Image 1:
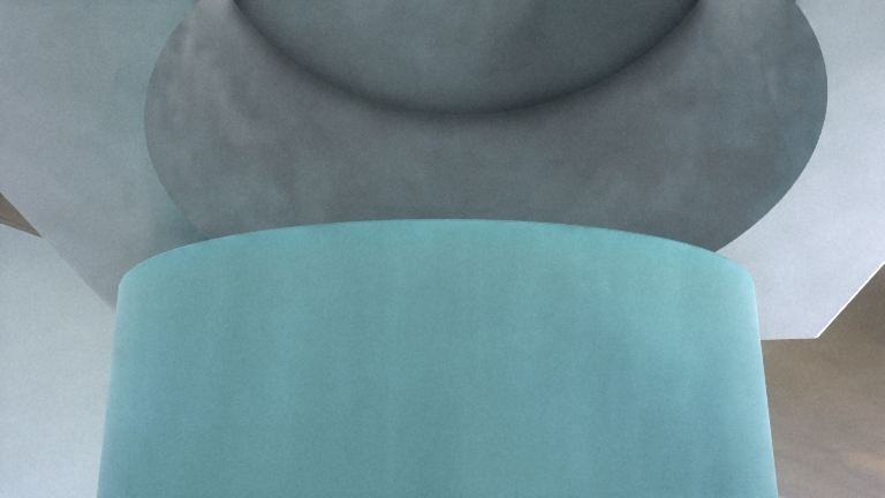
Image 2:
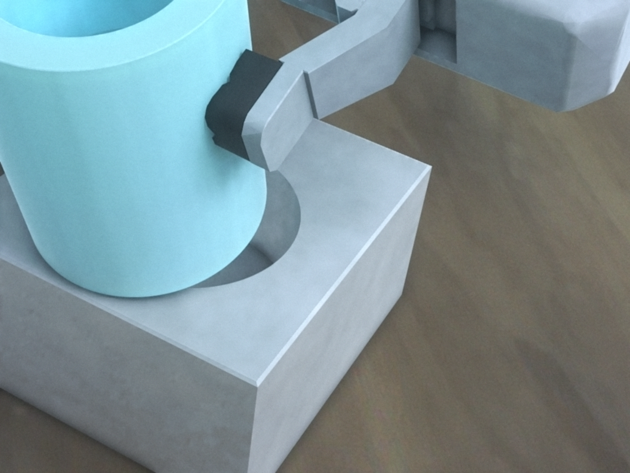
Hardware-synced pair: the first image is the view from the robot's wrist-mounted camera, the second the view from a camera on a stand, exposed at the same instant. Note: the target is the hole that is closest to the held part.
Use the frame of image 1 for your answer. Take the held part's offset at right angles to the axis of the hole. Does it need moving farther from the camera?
No.
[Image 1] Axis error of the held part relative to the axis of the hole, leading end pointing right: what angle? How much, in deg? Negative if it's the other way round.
1
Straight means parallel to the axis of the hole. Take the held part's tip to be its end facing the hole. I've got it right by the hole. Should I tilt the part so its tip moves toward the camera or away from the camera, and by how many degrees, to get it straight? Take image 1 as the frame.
Tip away from the camera, 15°
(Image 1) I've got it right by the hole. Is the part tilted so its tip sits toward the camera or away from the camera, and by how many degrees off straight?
Tip toward the camera, 15°
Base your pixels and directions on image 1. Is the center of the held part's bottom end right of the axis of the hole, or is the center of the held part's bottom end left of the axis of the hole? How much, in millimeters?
Left, 4.9 mm
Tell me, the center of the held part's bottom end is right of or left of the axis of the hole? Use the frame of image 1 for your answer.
Left
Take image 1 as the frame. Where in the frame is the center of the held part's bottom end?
(437, 306)
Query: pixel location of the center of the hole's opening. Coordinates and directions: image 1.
(481, 178)
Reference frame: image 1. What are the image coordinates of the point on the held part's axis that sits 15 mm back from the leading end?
(437, 451)
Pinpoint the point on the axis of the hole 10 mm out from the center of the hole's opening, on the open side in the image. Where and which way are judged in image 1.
(485, 266)
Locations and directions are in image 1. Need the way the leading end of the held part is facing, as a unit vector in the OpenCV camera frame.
[-0.01, -0.96, 0.26]
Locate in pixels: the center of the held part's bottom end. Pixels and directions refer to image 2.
(147, 197)
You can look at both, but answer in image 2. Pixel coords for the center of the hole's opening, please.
(186, 206)
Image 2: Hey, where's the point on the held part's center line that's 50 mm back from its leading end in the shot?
(113, 63)
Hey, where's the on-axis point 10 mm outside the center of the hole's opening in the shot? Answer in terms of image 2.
(187, 178)
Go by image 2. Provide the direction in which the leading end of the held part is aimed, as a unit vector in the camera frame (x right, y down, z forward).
[0.03, 0.58, 0.81]
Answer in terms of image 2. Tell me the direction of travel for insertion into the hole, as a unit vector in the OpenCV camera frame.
[-0.11, 0.74, 0.66]
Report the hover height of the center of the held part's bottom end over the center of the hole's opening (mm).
8.6 mm
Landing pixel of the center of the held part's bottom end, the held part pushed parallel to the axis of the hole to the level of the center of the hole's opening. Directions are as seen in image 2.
(147, 221)
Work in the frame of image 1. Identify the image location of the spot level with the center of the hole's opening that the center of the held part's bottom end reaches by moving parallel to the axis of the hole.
(436, 238)
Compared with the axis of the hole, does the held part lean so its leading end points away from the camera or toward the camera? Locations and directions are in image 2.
Away
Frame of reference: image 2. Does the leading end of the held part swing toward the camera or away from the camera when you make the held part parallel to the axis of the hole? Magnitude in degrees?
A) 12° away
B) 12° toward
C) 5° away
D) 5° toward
B
